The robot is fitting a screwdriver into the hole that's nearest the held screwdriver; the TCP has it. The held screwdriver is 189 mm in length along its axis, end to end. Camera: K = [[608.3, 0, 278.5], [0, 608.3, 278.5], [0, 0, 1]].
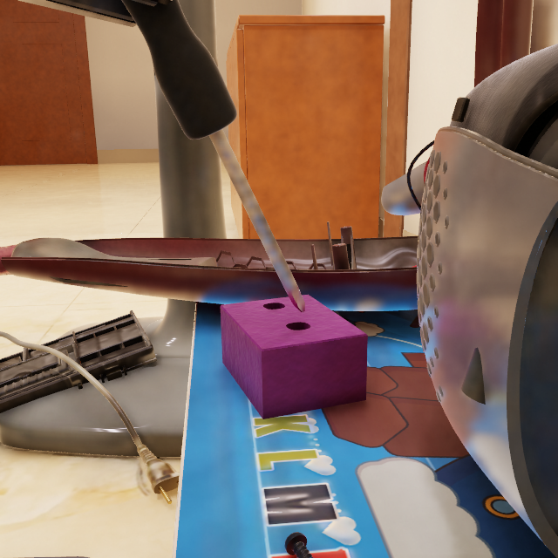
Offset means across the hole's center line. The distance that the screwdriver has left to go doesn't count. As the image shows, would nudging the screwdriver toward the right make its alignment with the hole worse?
Yes
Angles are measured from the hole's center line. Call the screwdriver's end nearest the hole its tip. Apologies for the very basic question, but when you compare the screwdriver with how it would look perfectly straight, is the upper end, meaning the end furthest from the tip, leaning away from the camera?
No
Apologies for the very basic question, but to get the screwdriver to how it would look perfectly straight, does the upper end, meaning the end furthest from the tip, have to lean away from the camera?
Yes
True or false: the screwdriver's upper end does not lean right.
true
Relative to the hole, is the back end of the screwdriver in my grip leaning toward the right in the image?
No
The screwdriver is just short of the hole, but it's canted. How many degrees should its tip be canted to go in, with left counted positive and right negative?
+23°
